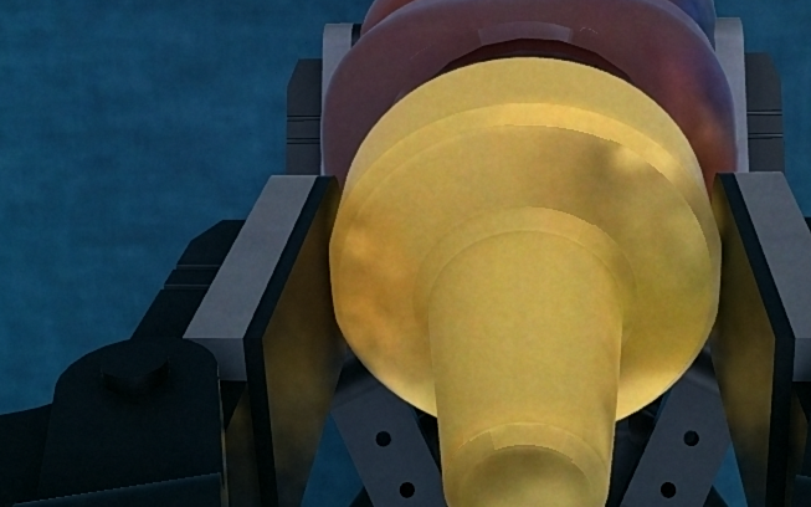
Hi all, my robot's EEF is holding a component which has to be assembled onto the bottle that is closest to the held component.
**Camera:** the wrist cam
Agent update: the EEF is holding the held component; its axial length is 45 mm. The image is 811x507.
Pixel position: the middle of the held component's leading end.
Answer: (525, 221)

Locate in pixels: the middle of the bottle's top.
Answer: (528, 199)

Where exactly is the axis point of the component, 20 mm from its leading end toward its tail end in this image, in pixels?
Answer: (524, 329)

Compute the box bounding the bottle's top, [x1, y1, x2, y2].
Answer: [380, 52, 679, 338]

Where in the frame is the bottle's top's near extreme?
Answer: (532, 50)

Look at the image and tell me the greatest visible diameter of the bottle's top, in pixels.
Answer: 301

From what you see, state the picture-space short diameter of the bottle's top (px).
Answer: 283

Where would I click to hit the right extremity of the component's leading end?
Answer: (709, 225)

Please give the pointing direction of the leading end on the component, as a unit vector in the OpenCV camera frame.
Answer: [0.03, -0.46, 0.89]

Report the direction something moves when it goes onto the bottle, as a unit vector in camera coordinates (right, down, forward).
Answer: [0.04, -0.23, 0.97]

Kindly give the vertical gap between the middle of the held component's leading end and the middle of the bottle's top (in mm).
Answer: 9.6

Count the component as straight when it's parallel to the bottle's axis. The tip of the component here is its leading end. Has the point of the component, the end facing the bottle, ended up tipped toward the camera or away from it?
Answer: Toward the camera

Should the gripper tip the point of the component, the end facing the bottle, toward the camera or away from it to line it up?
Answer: Away from it

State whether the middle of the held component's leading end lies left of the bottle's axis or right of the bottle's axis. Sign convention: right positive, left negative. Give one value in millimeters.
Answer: -0.4

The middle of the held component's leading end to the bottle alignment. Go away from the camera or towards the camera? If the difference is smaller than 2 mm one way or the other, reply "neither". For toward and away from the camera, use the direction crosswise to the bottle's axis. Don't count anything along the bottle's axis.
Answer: neither

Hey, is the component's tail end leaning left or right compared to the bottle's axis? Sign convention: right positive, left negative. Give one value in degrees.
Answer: 1
